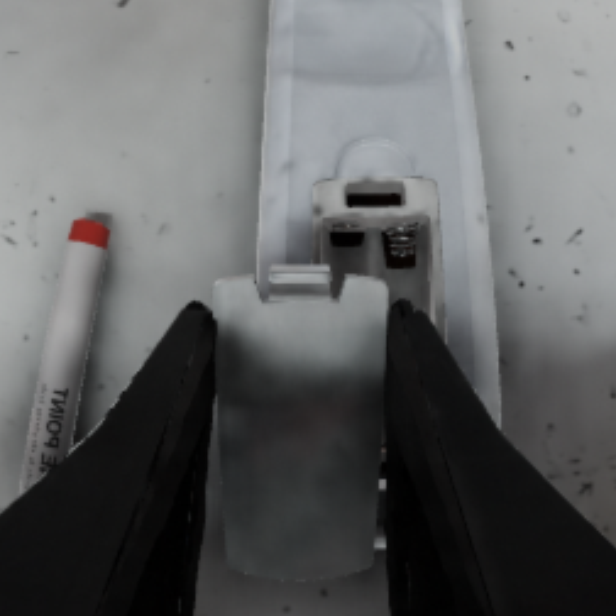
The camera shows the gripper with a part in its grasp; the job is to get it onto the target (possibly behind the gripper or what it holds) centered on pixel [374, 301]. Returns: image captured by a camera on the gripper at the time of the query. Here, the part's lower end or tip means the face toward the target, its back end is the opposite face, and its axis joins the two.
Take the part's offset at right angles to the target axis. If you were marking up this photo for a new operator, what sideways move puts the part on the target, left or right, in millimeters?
Right, 13 mm
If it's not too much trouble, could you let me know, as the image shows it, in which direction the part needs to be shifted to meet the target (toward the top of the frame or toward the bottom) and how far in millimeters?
Toward the bottom of the frame, 2 mm
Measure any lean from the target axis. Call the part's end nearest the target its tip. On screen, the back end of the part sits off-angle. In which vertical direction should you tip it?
Up
